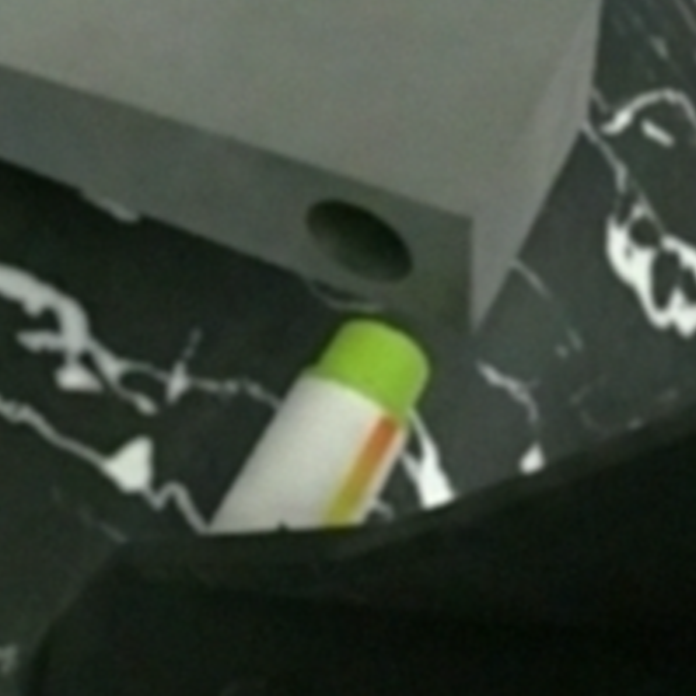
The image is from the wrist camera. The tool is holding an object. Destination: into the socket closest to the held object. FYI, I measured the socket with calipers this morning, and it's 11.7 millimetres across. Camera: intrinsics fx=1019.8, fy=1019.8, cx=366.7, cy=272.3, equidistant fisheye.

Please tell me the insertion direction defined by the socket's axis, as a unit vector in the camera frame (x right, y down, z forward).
[0.45, -0.74, 0.50]
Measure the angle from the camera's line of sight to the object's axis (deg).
63.0 deg
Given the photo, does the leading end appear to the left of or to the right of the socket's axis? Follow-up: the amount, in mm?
Right, 7.4 mm
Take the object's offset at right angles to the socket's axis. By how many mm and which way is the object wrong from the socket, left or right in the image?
7.4 mm right
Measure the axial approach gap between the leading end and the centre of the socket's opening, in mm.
9.5 mm
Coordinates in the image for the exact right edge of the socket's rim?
[409, 273]
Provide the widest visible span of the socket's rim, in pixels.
120 px
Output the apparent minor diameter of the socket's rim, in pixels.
62 px
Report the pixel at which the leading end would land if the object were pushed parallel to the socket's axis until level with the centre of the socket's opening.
[429, 273]
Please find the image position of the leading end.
[385, 349]
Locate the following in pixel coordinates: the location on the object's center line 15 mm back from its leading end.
[308, 486]
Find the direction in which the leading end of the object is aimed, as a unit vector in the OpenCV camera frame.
[0.45, -0.74, 0.50]
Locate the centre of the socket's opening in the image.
[358, 242]
